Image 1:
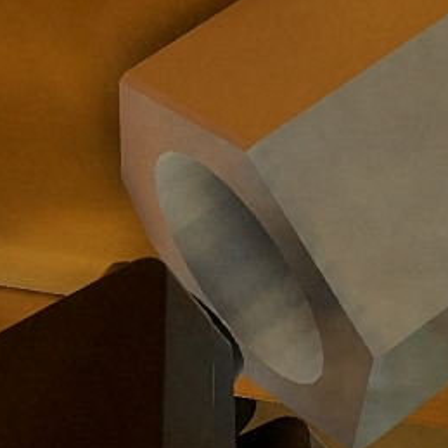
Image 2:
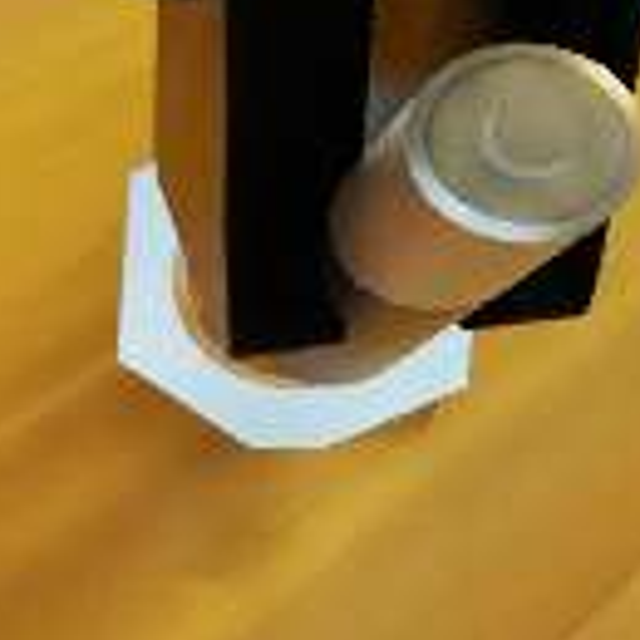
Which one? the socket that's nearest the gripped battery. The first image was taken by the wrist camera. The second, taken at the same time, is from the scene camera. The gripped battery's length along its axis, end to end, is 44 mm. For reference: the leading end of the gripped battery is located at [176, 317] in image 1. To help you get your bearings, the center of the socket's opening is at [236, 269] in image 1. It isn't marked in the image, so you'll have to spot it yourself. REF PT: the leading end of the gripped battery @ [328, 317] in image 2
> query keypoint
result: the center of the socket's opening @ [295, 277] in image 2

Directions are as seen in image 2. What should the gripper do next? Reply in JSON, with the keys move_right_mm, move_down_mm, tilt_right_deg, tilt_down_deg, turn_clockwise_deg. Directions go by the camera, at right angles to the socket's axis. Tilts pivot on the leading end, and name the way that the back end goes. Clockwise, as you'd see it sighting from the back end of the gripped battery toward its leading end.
{"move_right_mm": -2.1, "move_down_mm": -2.4, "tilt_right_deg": -10, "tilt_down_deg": 15, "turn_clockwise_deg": 0}
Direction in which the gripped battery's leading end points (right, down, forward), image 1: [0.55, -0.71, 0.44]
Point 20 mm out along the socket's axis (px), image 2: [298, 292]
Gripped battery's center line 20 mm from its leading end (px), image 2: [403, 249]
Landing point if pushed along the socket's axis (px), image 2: [327, 313]
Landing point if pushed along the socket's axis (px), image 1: [225, 283]
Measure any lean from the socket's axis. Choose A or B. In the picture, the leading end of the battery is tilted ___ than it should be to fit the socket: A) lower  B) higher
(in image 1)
B
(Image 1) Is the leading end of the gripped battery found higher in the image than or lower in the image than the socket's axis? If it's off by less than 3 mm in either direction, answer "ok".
ok
